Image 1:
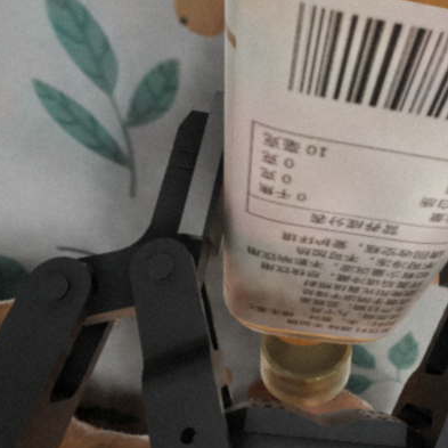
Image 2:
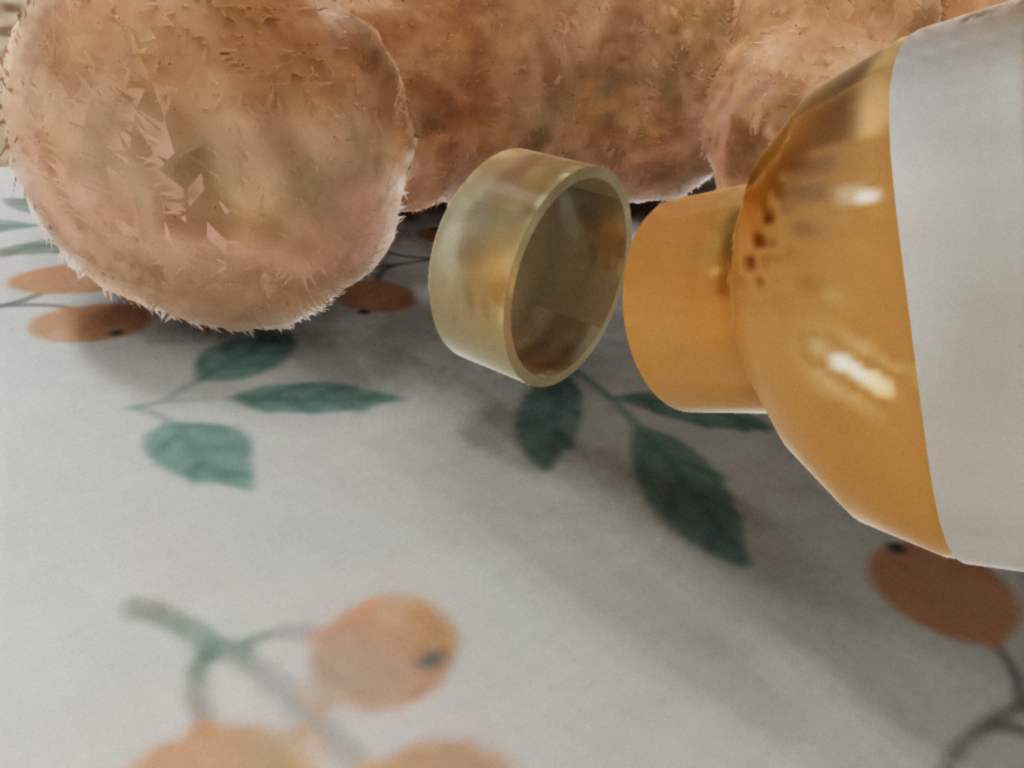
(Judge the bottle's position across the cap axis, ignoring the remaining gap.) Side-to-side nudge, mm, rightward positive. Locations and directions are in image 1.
2.2 mm
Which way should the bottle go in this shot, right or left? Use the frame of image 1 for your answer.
It should go right.
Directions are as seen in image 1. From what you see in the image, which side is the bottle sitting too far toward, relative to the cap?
The left
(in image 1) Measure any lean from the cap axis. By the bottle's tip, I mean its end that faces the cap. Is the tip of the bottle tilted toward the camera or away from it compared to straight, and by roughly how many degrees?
Away from the camera, 24°
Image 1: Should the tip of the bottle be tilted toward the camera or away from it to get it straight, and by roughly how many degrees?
Toward the camera, 24°
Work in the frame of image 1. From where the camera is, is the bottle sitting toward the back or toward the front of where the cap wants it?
front
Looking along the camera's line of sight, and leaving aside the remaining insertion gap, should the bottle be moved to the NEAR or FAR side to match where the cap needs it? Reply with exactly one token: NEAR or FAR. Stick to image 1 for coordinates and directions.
FAR
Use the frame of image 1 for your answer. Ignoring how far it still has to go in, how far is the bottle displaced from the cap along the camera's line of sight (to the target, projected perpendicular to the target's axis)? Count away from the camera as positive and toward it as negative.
-1.2 mm
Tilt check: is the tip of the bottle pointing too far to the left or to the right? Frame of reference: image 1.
left
